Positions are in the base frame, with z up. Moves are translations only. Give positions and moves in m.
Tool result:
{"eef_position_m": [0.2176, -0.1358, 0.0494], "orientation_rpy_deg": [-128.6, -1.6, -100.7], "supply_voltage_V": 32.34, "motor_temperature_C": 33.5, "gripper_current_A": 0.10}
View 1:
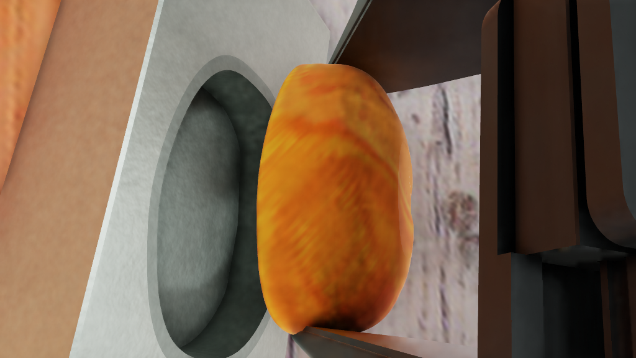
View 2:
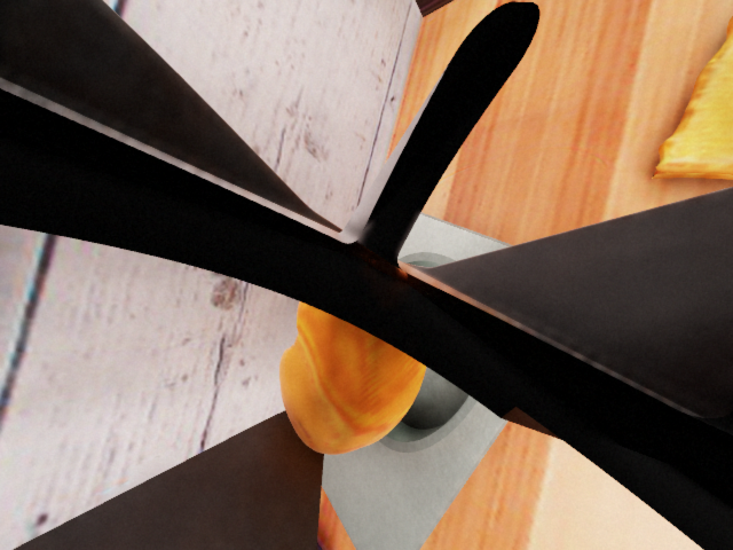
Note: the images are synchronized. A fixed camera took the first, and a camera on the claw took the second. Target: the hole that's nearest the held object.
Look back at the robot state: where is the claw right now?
[0.2176, -0.1358, 0.0494]
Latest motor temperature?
33.5 C
